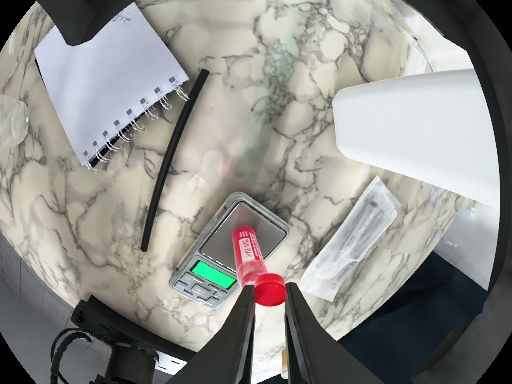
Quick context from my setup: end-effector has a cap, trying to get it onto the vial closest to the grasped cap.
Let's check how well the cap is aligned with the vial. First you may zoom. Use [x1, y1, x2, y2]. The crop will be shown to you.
[200, 220, 310, 330]
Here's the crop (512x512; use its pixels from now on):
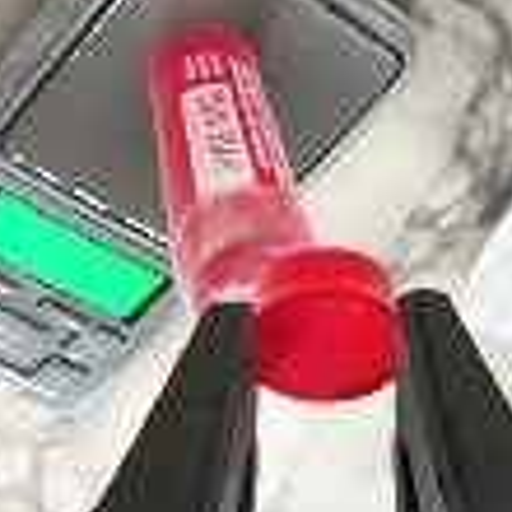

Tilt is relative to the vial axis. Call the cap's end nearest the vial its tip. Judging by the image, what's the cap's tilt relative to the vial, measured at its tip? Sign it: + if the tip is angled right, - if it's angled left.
12.1°

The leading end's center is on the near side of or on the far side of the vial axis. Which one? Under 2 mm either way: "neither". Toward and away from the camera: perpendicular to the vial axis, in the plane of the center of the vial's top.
near side

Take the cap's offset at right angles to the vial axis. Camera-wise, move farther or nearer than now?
Farther

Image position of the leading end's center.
(325, 297)

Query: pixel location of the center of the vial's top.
(261, 320)

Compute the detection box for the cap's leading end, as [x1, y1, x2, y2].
[254, 245, 396, 344]

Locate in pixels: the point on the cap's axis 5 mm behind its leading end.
(325, 328)

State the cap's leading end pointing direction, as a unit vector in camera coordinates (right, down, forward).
[0.05, -0.31, 0.95]

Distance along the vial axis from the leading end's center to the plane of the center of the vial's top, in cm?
0.37 cm

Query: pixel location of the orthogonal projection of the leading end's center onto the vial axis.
(266, 342)

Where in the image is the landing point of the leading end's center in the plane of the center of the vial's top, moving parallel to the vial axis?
(318, 276)
